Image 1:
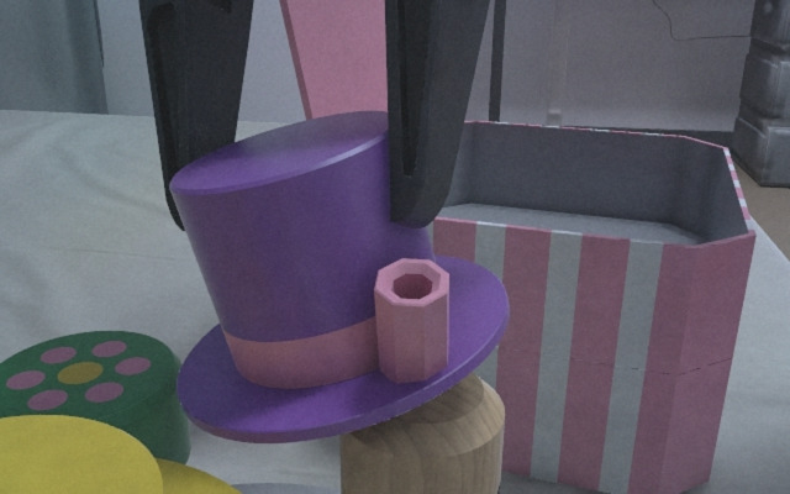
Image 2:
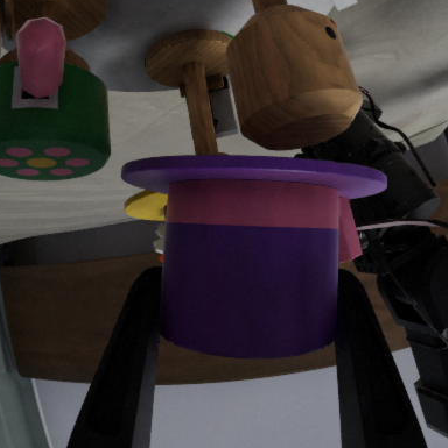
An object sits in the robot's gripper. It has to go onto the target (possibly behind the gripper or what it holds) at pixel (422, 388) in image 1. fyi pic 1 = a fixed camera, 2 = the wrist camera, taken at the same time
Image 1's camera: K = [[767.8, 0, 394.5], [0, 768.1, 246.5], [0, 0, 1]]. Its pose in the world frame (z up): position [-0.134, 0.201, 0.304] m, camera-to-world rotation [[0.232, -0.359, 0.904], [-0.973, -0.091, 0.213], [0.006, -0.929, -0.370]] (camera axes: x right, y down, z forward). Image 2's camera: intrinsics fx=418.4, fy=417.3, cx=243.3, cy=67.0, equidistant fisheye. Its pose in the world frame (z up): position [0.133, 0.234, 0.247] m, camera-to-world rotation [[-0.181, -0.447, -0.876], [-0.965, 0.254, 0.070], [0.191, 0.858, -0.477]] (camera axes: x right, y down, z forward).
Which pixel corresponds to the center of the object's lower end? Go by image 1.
[344, 338]
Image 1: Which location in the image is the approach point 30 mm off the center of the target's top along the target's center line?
[424, 266]
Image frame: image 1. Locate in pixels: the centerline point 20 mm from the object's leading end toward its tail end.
[319, 259]
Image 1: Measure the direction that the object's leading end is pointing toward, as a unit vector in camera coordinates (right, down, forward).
[0.25, 0.90, 0.35]
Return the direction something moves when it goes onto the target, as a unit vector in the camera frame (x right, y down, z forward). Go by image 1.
[-0.01, 0.93, 0.37]
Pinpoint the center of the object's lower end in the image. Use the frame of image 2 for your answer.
[254, 181]
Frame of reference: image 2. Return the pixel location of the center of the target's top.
[306, 133]
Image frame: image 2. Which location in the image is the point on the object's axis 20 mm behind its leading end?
[251, 249]
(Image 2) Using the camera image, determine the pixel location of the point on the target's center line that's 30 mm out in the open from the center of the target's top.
[332, 231]
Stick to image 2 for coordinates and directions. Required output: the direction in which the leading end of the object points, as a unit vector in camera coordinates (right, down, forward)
[0.04, -0.91, 0.40]
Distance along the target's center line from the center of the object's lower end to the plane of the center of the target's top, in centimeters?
1.03 cm
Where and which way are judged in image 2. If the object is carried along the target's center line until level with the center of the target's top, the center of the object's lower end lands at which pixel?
[247, 148]
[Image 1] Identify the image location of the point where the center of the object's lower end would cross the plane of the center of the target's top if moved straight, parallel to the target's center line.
[345, 377]
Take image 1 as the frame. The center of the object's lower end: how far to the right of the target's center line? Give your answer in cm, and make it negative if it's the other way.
-1.77
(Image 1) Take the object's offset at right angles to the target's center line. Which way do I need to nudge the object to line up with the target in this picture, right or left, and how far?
Right, 17.7 mm
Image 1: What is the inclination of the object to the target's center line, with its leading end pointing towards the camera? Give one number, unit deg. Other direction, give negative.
1
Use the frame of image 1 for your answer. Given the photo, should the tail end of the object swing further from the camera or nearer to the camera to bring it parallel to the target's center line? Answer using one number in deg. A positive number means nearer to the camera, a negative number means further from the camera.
1
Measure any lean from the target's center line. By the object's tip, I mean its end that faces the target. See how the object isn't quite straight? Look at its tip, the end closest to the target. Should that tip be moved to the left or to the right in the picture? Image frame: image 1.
Left
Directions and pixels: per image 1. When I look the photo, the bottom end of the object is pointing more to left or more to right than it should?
right
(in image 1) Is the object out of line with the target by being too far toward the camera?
No
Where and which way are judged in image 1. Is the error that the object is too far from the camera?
Yes
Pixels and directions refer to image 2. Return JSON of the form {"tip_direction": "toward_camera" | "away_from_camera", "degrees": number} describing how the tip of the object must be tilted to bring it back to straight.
{"tip_direction": "away_from_camera", "degrees": 3}
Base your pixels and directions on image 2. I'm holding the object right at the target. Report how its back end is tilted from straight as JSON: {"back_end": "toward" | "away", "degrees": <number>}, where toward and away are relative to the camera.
{"back_end": "away", "degrees": 3}
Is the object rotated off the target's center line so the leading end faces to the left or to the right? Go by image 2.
Right
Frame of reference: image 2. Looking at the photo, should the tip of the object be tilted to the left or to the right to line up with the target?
To the left.
